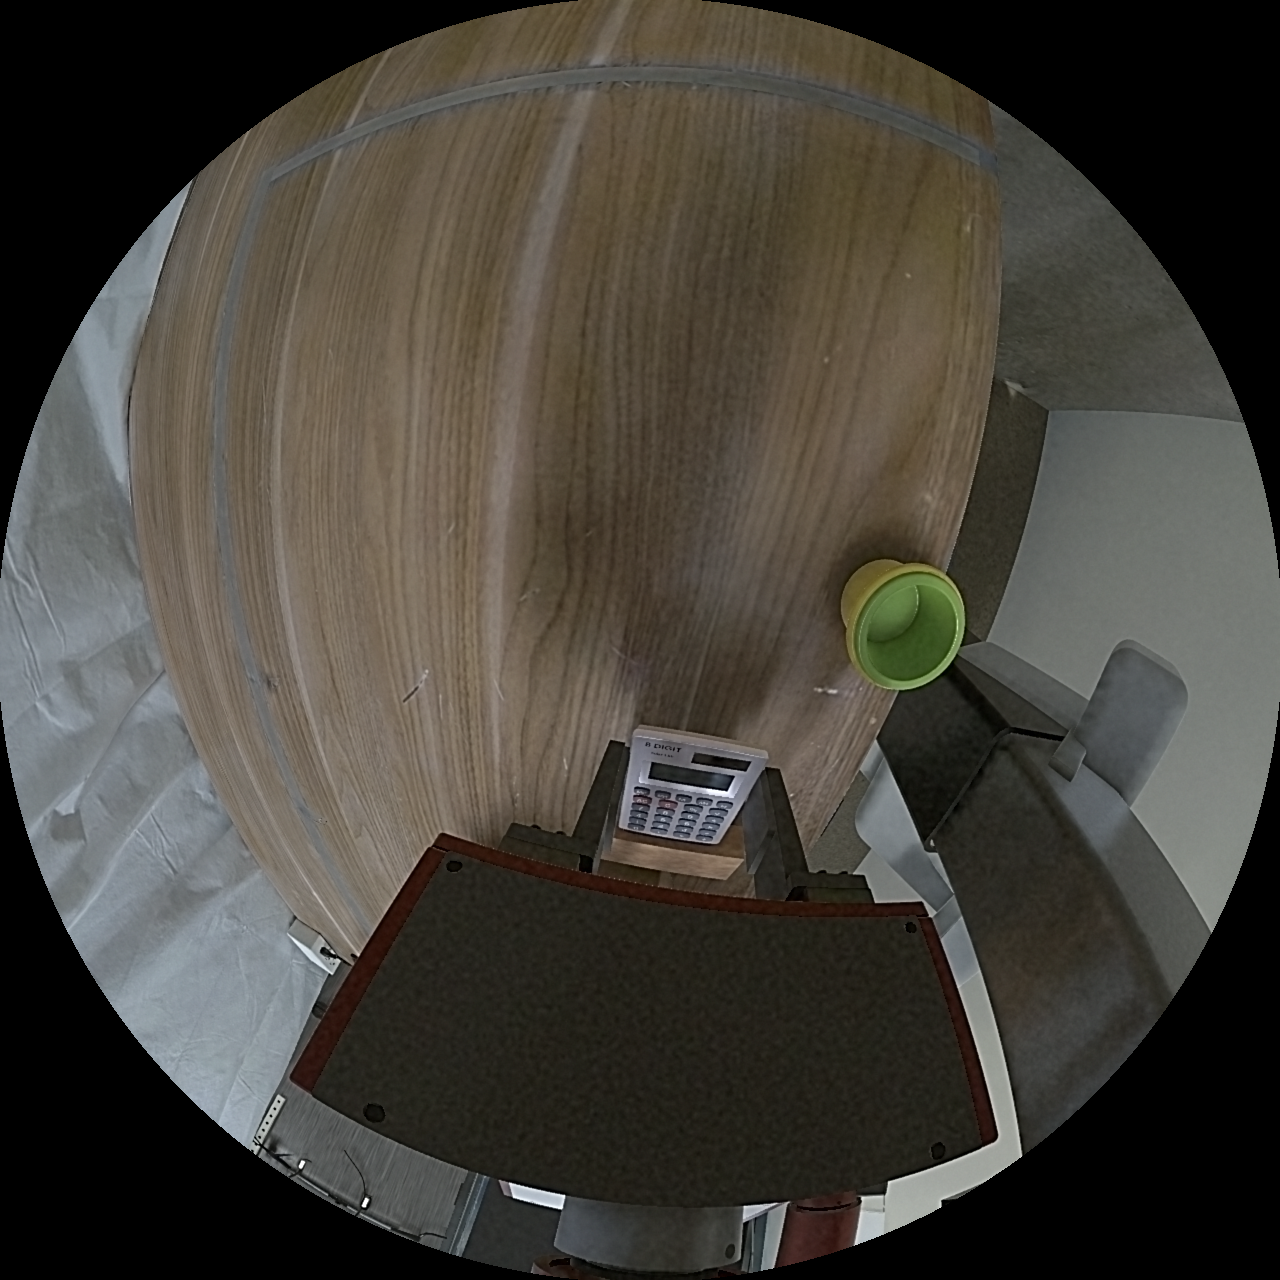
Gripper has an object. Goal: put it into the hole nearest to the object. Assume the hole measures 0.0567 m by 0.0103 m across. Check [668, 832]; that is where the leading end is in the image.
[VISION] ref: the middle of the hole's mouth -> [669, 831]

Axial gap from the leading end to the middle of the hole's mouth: 8 mm
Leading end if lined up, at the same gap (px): [671, 826]
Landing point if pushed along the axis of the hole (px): [666, 838]
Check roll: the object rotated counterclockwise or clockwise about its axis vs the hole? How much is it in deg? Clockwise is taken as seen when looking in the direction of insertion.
Counterclockwise, 1°
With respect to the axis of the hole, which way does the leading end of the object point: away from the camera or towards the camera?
Towards
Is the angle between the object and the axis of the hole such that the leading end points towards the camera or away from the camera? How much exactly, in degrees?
Towards, 4°
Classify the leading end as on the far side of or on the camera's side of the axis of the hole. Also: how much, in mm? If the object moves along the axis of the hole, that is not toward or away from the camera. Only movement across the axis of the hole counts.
Camera's side, 4 mm
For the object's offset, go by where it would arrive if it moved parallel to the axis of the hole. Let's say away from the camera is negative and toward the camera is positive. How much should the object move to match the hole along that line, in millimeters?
-4 mm
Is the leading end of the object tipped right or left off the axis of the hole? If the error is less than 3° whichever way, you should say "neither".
neither
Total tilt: 4°
